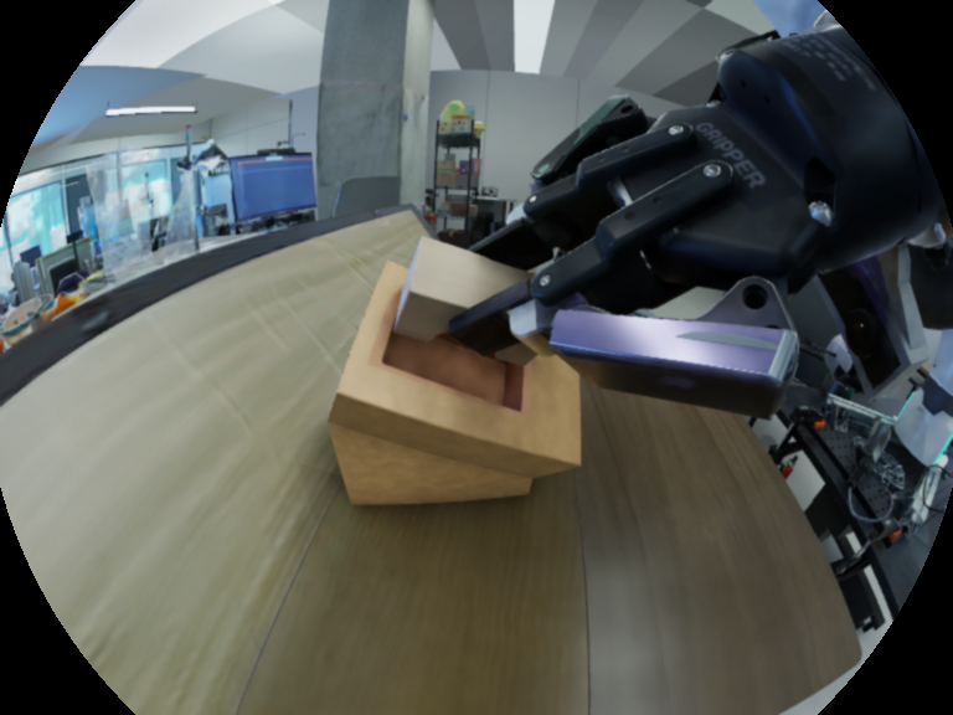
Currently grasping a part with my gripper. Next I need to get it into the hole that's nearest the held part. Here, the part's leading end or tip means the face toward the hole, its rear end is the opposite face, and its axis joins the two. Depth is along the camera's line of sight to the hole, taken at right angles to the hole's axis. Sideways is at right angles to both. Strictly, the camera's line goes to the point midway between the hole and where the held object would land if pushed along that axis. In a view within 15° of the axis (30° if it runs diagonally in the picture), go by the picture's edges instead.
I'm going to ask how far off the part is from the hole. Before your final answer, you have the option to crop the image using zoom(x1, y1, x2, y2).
zoom(300, 210, 610, 520)
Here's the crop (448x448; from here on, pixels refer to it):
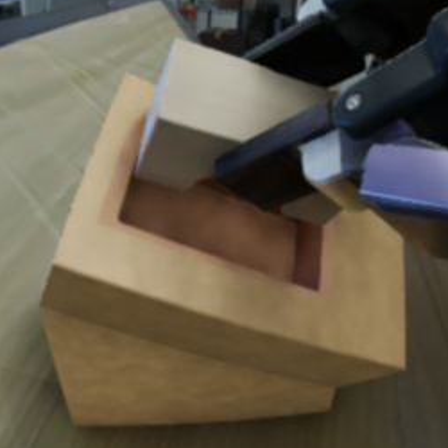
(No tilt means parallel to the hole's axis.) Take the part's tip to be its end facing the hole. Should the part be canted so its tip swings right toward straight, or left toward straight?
Left
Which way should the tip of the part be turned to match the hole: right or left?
Left
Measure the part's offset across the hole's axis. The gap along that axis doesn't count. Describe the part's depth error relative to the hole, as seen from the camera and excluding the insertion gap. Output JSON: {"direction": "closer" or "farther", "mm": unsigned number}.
{"direction": "farther", "mm": 10.4}
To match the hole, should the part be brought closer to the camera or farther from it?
Closer
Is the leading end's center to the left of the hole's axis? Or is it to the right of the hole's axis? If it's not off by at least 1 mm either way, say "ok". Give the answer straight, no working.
Left
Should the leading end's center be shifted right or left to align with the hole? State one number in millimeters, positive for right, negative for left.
8.9
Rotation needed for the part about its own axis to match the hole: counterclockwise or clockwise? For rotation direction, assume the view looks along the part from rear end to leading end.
Clockwise
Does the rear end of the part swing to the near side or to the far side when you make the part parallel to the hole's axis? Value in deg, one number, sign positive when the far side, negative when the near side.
3.8
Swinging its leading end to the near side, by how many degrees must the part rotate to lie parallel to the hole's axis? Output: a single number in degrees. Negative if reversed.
3.8
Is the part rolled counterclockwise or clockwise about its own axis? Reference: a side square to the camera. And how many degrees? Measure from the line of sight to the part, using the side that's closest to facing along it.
Counterclockwise, 24.3 degrees
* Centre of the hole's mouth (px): (233, 210)
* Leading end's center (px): (237, 163)
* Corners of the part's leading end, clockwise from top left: (150, 101), (322, 152), (324, 227), (133, 178)
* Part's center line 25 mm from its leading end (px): (271, 116)
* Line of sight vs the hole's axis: 38.2 degrees
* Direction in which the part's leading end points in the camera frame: [-0.39, 0.44, 0.81]
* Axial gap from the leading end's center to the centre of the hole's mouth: 5.3 mm
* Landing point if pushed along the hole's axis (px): (230, 172)
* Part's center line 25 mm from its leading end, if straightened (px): (279, 117)
